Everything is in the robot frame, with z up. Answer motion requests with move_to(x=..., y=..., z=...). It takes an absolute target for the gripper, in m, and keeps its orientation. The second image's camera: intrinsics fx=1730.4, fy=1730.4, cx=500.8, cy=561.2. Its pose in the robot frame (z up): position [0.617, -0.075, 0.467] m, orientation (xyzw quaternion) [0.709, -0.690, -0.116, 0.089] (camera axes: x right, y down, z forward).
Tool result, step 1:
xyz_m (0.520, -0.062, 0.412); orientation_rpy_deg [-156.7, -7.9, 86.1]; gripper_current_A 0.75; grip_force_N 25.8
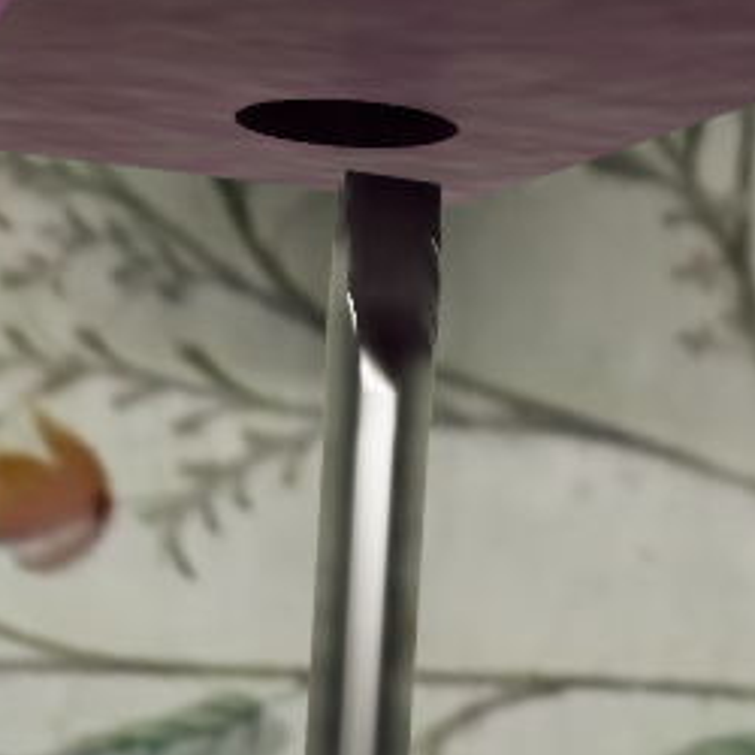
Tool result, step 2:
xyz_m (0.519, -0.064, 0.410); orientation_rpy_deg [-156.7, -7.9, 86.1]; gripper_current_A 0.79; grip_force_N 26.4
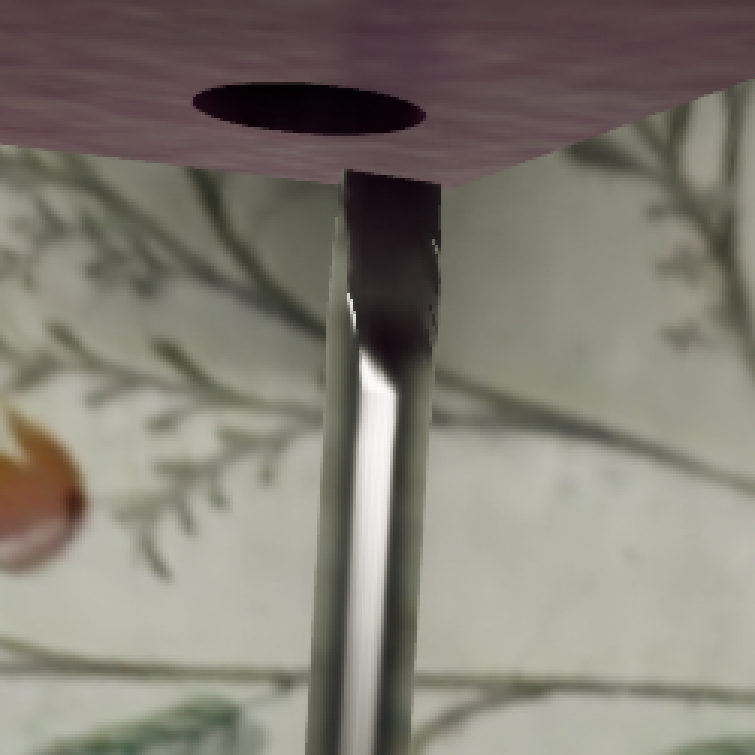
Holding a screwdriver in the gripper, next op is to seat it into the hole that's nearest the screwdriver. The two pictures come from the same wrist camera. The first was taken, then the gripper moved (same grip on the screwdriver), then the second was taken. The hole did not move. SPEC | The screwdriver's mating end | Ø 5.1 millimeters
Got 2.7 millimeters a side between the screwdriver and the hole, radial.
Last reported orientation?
[-156.7, -7.9, 86.1]
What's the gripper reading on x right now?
0.519 m
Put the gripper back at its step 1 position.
move_to(x=0.520, y=-0.062, z=0.412)
